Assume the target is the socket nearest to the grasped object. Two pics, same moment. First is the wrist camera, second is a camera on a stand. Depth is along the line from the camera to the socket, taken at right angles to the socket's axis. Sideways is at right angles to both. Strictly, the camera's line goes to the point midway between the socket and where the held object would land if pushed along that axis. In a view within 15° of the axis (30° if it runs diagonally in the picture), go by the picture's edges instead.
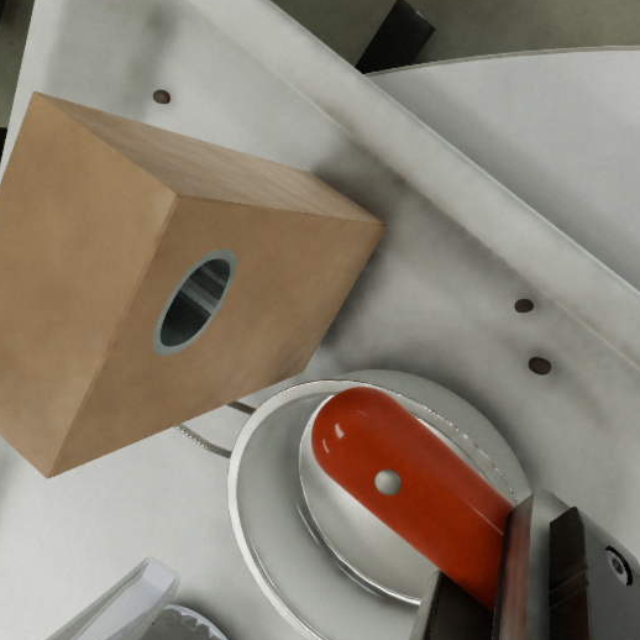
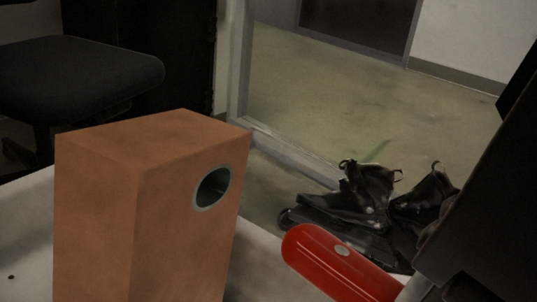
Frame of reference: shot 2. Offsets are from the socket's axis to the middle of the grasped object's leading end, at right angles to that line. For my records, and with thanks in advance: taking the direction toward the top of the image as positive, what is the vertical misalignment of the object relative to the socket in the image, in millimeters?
-4 mm
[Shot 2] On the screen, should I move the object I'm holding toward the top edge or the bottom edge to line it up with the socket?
top
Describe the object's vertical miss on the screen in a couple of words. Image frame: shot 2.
Too far down
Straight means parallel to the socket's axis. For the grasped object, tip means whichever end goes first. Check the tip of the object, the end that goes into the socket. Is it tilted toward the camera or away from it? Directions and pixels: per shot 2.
Away from it
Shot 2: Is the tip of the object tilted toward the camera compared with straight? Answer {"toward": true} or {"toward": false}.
{"toward": false}
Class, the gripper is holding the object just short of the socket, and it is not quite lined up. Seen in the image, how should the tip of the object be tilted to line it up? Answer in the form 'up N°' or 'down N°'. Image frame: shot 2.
down 11°
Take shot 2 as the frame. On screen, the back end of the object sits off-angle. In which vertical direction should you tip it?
Up
